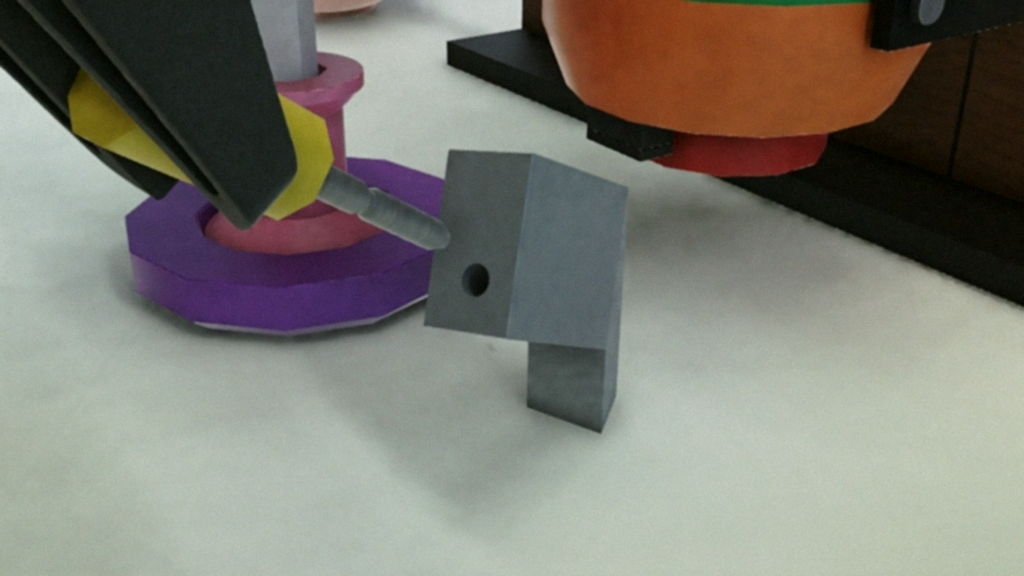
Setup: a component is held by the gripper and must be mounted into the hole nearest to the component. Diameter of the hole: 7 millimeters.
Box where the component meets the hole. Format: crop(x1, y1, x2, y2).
crop(340, 70, 610, 340)
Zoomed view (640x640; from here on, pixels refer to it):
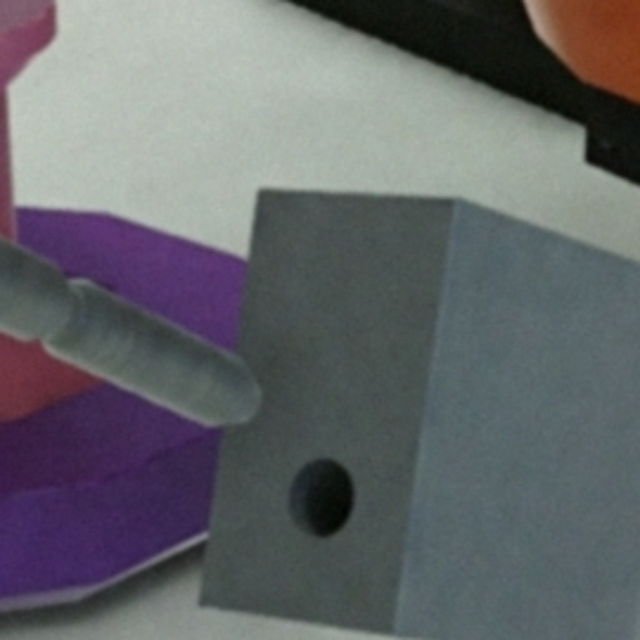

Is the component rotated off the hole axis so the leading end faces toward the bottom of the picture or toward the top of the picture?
down

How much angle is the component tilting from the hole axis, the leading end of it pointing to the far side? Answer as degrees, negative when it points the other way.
4

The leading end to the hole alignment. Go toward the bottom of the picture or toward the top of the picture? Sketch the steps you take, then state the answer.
Leading end at (244, 402), hole at (321, 498)
Gap along the axis ≈ 17.9 mm
Pushed straight in, it lands at (369, 429)
Its miss has a component of 76.7 px toward the top of the picture
Scale that way ≈ 11.56 px/mm
Offset = 76.7 / 11.56 = 6.6 mm
=> down

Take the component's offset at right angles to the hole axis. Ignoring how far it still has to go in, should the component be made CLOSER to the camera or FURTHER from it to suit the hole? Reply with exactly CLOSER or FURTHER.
FURTHER

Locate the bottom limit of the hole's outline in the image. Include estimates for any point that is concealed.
(313, 537)

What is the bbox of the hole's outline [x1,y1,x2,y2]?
[288, 458, 354, 537]

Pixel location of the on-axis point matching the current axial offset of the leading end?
(194, 476)
